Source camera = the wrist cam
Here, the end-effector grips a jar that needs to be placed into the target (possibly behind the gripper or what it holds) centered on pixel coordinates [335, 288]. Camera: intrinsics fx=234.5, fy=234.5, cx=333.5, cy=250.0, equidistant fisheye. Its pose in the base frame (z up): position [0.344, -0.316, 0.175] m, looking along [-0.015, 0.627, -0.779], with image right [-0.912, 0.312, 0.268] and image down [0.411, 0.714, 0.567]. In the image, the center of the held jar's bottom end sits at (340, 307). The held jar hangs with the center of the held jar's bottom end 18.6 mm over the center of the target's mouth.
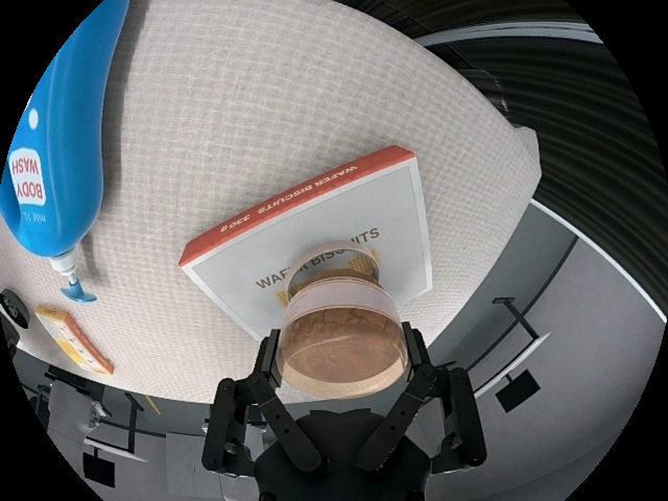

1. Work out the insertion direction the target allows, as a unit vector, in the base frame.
[0.00, 0.00, -1.00]
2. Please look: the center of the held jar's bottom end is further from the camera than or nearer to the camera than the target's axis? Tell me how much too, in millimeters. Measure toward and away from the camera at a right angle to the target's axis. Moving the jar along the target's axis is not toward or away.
Further, 3.7 mm
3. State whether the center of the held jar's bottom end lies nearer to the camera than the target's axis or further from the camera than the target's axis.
Further
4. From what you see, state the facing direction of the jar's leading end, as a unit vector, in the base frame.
[-0.22, 0.21, -0.95]
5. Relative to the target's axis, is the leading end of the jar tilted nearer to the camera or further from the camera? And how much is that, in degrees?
Further, 11.3°
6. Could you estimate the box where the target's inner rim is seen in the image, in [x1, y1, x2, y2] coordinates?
[289, 250, 377, 317]
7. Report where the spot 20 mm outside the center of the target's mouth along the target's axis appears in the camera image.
(342, 305)
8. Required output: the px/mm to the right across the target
1.2
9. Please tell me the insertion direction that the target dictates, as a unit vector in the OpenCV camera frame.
[-0.27, -0.57, 0.78]
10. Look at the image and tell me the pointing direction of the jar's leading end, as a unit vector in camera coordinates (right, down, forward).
[0.01, -0.48, 0.88]
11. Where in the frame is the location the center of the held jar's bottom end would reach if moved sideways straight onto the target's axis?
(341, 304)
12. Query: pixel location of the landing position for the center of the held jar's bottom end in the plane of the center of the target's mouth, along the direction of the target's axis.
(334, 291)
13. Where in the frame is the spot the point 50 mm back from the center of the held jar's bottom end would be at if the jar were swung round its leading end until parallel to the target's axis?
(362, 360)
